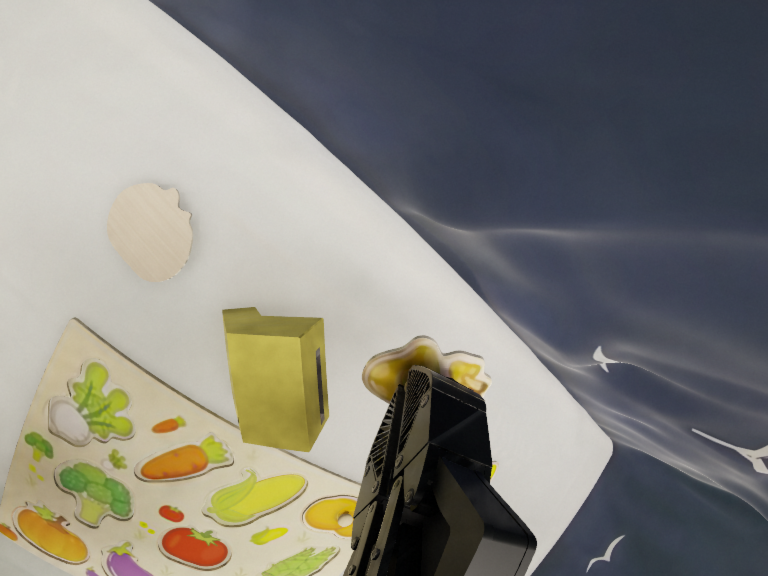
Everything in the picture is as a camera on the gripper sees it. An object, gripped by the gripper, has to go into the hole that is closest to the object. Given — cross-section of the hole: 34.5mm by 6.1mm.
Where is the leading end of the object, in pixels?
(362, 376)

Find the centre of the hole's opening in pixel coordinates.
(320, 387)

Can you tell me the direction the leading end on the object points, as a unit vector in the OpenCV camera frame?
[-0.99, 0.00, 0.16]

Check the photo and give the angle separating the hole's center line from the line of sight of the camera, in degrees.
74

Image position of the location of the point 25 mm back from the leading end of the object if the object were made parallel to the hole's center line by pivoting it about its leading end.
(409, 378)

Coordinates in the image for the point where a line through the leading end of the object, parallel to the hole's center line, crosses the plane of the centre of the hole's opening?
(325, 374)

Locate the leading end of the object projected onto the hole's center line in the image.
(358, 389)

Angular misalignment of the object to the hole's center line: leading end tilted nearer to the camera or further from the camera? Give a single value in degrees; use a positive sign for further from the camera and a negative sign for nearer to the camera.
2

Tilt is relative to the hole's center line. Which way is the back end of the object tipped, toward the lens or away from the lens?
Toward the lens

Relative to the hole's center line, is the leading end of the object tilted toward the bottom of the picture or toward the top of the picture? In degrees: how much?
0°

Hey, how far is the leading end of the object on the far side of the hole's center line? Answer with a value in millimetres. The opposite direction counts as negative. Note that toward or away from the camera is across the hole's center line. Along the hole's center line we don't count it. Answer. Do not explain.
8.7

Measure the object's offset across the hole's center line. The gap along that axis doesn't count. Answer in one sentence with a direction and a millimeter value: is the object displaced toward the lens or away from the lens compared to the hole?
It is displaced 8.7 mm away from the lens.

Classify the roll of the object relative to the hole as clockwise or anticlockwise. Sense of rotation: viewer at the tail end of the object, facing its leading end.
Anticlockwise

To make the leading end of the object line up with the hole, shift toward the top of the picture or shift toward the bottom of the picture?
Down

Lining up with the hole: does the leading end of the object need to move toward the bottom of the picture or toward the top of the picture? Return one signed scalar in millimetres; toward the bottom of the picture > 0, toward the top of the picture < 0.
6.8
